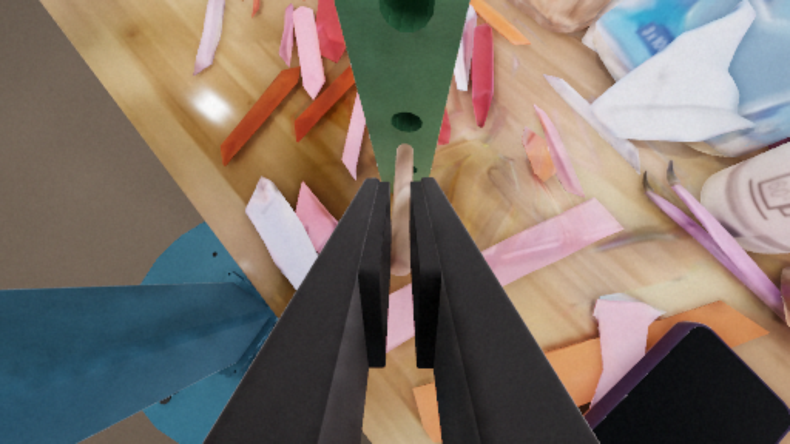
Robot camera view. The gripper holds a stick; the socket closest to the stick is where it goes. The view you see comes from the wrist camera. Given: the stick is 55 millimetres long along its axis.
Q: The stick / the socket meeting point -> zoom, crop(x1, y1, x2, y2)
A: crop(330, 80, 490, 240)
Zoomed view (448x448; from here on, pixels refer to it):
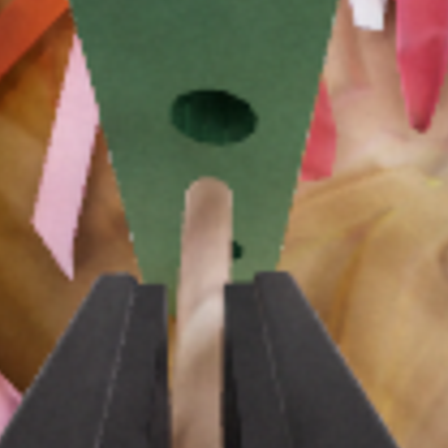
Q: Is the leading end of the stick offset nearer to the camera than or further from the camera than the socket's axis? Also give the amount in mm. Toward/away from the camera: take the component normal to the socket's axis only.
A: 6 mm further
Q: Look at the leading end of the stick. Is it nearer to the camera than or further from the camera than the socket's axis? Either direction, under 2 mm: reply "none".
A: further
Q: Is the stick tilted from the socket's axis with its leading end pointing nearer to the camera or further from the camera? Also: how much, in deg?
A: 23° further
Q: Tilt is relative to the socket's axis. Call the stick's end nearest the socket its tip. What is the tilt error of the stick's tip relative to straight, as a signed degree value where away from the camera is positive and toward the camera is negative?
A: +23°
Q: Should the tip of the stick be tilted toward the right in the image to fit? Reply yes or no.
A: yes
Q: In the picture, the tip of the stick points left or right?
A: left
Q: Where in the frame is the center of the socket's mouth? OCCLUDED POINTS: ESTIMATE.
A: [212, 118]
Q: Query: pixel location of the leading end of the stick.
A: [208, 194]
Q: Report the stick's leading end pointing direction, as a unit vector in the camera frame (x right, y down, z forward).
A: [0.05, -0.82, 0.57]
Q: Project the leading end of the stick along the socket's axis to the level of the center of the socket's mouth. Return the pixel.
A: [215, 144]
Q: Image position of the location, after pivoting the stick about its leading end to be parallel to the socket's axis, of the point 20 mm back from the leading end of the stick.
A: [190, 320]
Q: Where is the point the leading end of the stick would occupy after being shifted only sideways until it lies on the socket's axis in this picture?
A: [205, 171]
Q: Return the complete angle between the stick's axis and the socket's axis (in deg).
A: 23
